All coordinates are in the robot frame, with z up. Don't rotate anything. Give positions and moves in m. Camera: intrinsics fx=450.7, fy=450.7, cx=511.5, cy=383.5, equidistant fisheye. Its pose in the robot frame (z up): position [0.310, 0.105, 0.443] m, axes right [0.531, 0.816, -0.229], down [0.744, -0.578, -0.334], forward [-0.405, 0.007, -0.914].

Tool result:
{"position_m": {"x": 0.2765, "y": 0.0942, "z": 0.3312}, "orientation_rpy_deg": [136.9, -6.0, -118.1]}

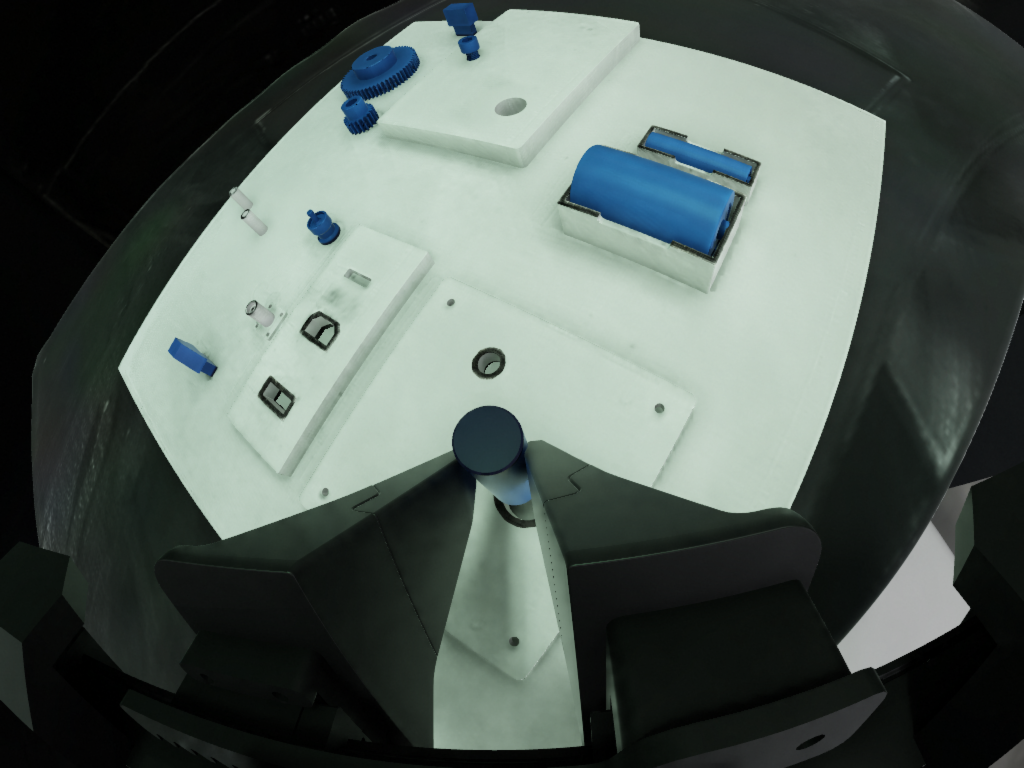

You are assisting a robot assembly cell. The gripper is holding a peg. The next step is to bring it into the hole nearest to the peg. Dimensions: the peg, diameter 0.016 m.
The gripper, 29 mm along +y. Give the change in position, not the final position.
{"x": 0.0000, "y": 0.0290, "z": 0.0000}
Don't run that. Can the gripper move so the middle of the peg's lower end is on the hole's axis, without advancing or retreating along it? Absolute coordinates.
{"x": 0.2815, "y": 0.0946, "z": 0.3312}
